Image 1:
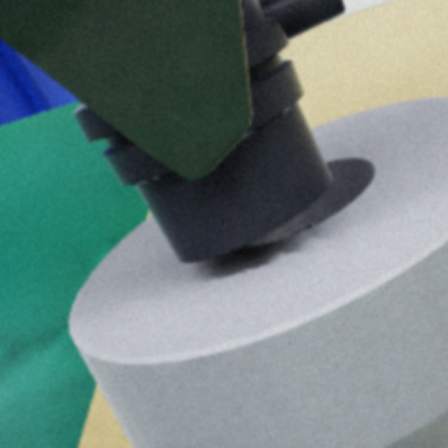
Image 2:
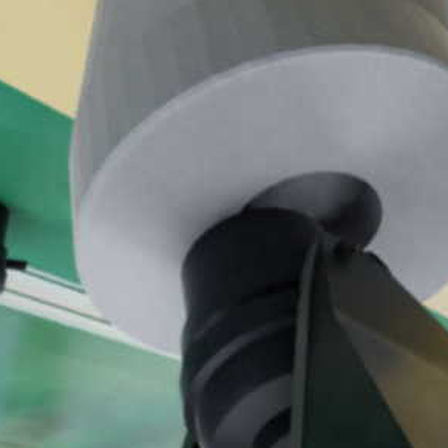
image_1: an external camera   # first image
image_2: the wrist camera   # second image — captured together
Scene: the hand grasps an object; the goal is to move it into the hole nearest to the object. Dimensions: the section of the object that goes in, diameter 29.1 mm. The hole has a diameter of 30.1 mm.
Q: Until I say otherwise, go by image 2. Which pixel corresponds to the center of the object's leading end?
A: (256, 266)
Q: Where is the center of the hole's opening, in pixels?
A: (306, 229)
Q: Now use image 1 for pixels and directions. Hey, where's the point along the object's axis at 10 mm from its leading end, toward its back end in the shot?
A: (229, 162)
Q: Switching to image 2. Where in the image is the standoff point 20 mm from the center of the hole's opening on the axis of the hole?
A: (335, 315)
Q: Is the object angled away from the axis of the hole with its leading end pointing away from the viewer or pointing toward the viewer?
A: away
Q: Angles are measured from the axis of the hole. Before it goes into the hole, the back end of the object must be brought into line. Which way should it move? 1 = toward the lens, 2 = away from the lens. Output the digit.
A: 2
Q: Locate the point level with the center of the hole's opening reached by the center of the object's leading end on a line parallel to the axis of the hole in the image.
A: (253, 252)
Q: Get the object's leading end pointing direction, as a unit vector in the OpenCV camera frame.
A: [-0.27, -0.52, 0.81]
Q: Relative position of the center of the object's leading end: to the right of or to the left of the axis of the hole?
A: left
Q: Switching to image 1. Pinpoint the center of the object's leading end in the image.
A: (256, 215)
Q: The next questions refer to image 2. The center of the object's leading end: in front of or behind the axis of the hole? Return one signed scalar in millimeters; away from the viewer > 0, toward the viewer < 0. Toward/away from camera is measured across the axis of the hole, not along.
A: 2
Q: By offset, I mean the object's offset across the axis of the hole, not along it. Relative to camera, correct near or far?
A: Near
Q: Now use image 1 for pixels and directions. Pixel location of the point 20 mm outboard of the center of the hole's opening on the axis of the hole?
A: (252, 100)
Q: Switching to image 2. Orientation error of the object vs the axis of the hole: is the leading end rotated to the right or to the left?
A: left
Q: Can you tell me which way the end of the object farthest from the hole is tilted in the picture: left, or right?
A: Right
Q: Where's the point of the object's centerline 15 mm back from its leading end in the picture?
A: (275, 327)
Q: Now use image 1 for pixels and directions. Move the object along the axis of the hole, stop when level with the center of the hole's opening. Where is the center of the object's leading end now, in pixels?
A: (264, 233)
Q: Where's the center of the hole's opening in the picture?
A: (297, 199)
